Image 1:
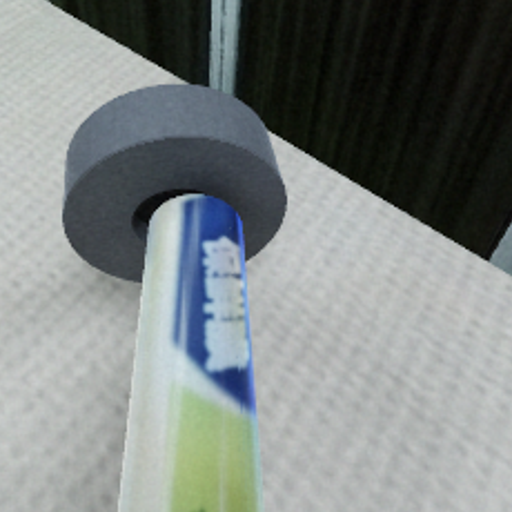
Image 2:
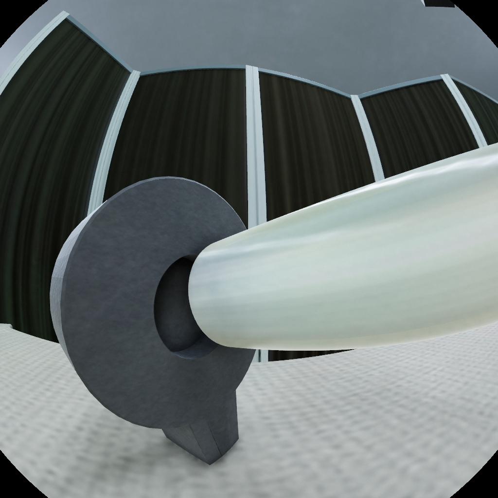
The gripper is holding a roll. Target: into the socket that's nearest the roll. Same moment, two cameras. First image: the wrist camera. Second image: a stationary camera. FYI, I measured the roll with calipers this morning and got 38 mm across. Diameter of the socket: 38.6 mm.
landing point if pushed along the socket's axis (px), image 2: [211, 292]

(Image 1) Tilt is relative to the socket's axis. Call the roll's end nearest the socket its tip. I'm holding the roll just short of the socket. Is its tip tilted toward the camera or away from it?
Away from the camera.

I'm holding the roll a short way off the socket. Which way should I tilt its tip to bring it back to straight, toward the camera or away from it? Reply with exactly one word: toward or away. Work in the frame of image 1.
toward
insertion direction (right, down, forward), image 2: [-0.83, 0.09, 0.54]
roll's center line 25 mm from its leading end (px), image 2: [290, 283]

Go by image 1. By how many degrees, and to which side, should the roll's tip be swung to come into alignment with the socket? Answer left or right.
7 degrees, left

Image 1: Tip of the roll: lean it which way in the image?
Left
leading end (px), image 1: [195, 227]
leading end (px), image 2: [230, 293]
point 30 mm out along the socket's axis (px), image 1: [184, 279]
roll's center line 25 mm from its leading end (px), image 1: [195, 273]
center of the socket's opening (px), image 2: [199, 307]
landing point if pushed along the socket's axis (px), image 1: [193, 211]

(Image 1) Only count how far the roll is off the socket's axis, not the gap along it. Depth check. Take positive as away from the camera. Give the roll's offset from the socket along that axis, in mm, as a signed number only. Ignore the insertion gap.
-5
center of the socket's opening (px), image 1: [177, 220]

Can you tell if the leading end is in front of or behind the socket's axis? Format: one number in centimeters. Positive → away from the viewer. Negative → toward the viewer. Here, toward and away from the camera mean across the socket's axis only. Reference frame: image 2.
0.6

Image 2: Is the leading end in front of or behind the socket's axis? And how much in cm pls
0.6 cm behind

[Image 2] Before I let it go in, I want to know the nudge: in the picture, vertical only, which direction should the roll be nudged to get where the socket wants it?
Down

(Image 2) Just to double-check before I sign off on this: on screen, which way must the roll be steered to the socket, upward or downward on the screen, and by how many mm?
Downward, 6 mm
